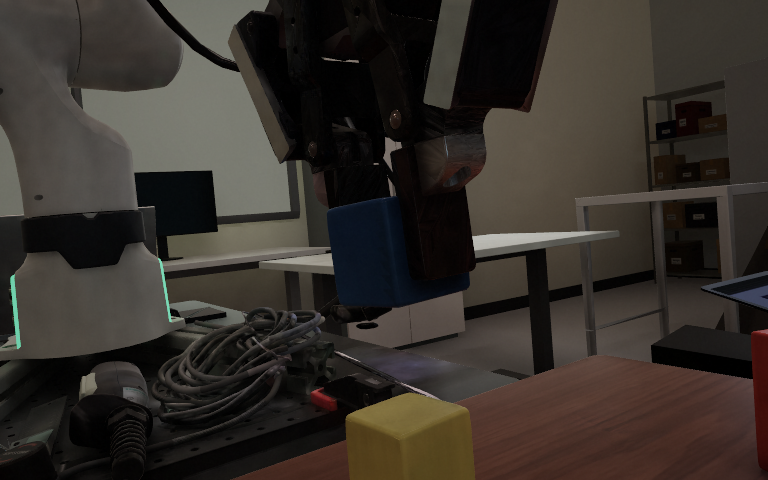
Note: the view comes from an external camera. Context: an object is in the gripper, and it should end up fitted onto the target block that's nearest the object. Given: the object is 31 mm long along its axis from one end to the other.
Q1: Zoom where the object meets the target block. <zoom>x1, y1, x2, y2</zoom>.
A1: <zoom>270, 110, 620, 460</zoom>
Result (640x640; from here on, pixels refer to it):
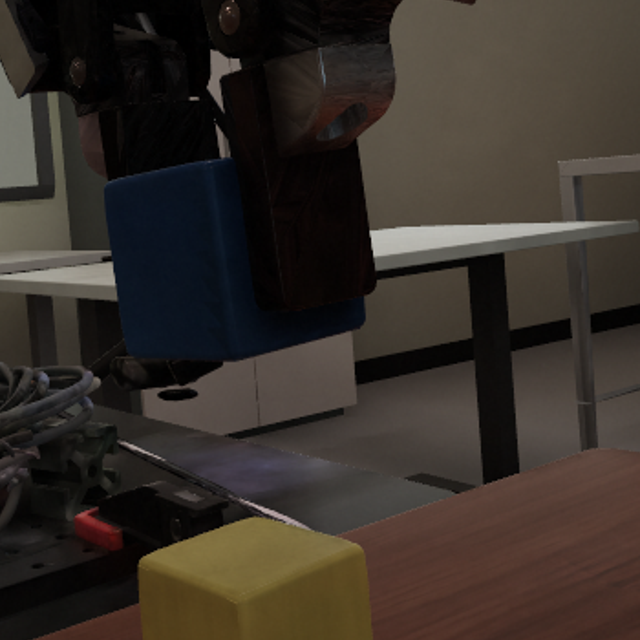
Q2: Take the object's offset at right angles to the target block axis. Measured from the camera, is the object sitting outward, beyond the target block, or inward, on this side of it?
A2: Inward
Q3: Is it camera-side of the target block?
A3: Yes.
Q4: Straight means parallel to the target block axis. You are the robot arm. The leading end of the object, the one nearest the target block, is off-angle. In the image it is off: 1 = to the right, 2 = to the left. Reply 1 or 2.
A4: 1
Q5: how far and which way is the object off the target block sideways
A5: 2.4 mm right
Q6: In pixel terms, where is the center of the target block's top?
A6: [249, 549]
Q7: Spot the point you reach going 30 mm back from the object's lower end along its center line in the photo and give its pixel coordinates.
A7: [220, 168]
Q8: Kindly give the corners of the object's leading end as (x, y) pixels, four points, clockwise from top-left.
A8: [123, 359], [255, 327], [372, 327], [234, 363]
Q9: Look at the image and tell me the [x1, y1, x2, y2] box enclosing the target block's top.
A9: [131, 512, 369, 595]
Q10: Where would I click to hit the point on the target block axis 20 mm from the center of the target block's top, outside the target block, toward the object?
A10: [239, 434]
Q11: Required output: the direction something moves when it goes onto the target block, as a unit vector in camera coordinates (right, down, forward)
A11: [0.08, 1.00, 0.04]
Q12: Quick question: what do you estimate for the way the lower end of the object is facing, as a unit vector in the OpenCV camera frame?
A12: [0.15, 0.99, 0.02]
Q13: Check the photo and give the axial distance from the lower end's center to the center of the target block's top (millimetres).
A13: 35.8 mm
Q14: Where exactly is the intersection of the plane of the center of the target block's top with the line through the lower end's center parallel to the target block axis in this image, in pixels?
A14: [263, 551]
